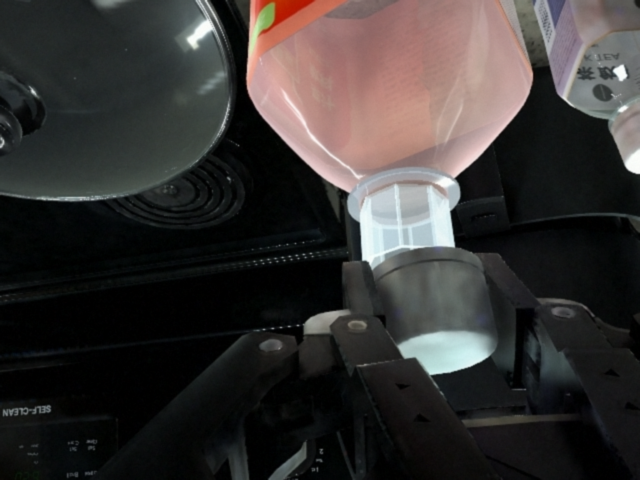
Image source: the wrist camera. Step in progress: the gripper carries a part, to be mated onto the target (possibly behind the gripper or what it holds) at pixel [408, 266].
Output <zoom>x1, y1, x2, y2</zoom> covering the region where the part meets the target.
<zoom>290, 210, 510, 430</zoom>
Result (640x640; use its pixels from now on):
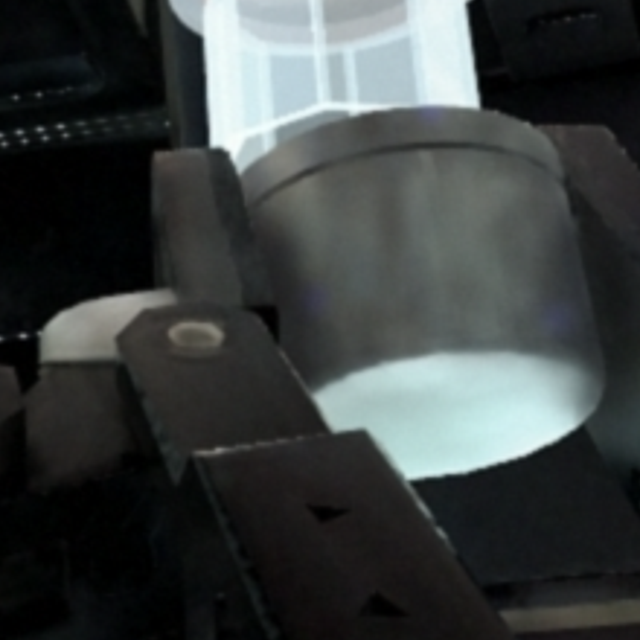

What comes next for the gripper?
Tilt the part's back end 4° to the left and 5° away from the viewer, pivoting on its leading end. Shift the part 4.0 mm to the left and 1.8 mm away from the viewer. Then slide it straight on.
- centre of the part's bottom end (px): x=389, y=191
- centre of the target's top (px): x=344, y=164
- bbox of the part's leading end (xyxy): [224, 98, 558, 270]
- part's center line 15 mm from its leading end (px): x=417, y=333
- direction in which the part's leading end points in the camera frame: [-0.07, -0.82, 0.57]
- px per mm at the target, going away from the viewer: 4.4
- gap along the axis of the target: 4.1 mm
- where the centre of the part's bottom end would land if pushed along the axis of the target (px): x=384, y=152
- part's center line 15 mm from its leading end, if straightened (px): x=406, y=340
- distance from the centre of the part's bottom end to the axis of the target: 4.3 mm
